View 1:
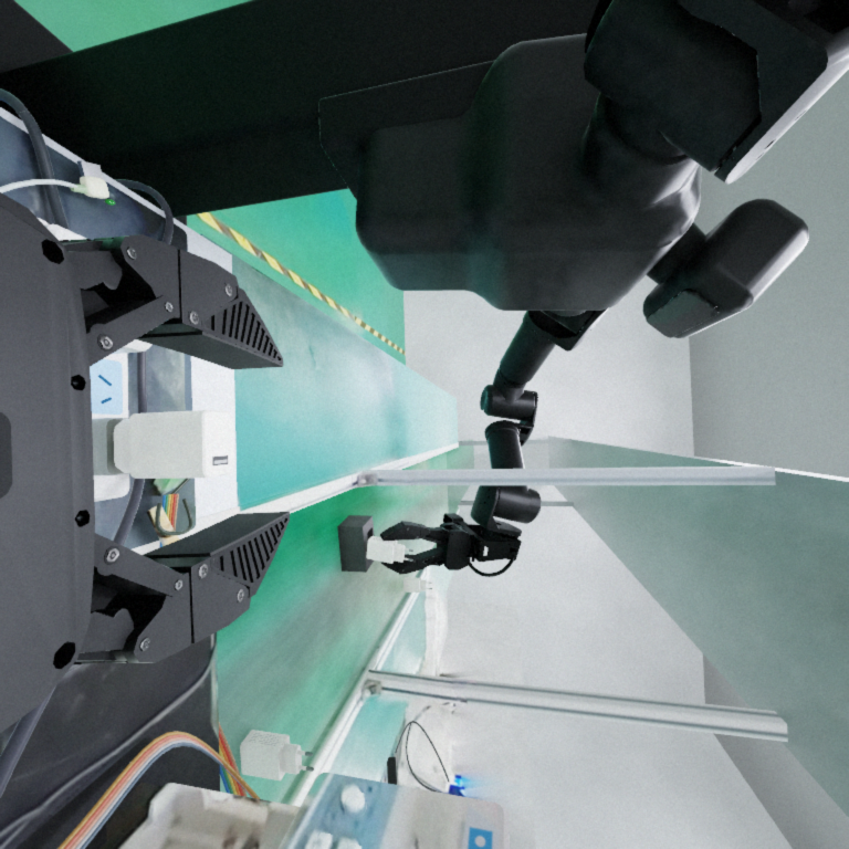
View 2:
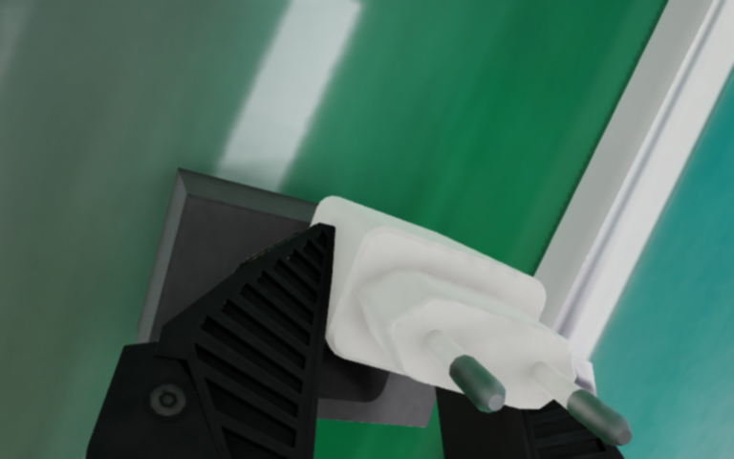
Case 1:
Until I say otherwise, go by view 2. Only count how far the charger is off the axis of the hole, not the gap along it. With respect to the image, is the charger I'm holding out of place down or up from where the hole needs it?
up

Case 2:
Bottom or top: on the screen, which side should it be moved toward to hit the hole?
bottom

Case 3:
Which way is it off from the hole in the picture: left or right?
Right

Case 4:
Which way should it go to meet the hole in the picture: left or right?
Left

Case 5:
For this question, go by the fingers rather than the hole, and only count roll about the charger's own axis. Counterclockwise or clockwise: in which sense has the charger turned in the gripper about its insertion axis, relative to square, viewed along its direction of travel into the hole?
Counterclockwise

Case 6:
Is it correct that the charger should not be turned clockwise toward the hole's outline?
Yes

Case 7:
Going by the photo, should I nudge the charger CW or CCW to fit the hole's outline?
Nudge it 4° CCW.

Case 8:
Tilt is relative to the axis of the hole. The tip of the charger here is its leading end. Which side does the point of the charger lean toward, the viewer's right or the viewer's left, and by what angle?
The viewer's right, 7°

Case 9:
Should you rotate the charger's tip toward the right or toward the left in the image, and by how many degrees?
Toward the left, 7°

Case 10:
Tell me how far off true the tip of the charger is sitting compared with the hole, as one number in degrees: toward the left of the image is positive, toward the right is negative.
-7°

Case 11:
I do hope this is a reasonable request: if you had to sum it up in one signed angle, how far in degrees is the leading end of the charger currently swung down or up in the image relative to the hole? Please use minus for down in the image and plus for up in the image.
-4°

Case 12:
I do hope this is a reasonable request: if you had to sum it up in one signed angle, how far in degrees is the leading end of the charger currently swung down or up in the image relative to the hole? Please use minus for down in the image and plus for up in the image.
-4°

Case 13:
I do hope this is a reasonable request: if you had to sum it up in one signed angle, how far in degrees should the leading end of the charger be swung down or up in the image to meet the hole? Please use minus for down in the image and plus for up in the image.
+4°
